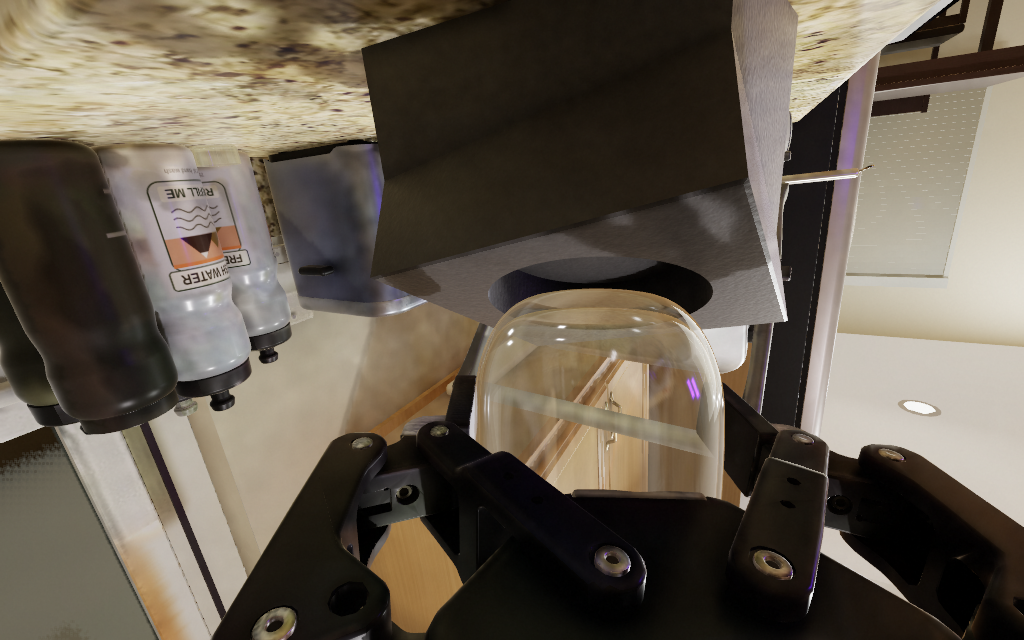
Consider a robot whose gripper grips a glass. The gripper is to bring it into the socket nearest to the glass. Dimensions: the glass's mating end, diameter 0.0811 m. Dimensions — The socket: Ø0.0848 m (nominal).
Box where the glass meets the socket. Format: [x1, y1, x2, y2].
[410, 180, 870, 640]
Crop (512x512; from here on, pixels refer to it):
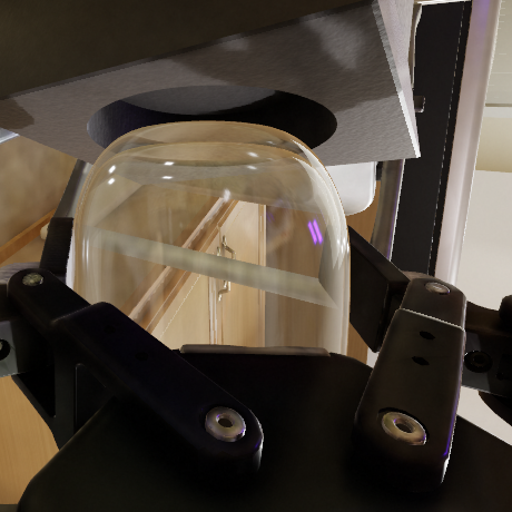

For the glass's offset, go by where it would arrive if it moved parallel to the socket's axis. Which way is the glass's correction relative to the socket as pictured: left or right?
Right

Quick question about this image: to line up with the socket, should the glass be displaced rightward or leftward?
It should be displaced rightward.

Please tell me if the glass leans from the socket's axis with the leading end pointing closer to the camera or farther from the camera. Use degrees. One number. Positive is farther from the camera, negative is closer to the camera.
-8

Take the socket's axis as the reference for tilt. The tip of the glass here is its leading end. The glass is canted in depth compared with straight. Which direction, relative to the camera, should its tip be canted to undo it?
Away from the camera

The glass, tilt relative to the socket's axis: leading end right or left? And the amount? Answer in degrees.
0°

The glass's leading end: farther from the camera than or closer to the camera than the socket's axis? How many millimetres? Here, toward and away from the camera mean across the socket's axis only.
Closer, 13 mm

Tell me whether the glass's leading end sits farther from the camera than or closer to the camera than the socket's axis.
Closer

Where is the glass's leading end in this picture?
[204, 134]

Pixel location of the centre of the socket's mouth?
[206, 135]

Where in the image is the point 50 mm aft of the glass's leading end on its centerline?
[203, 291]

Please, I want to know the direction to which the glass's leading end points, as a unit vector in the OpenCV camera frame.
[0.03, -0.99, 0.14]

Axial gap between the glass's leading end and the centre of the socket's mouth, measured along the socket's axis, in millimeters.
4 mm

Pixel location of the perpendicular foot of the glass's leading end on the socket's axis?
[206, 146]

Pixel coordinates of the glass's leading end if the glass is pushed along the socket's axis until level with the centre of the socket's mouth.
[204, 122]

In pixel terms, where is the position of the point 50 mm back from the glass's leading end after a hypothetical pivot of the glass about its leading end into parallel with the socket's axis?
[204, 293]
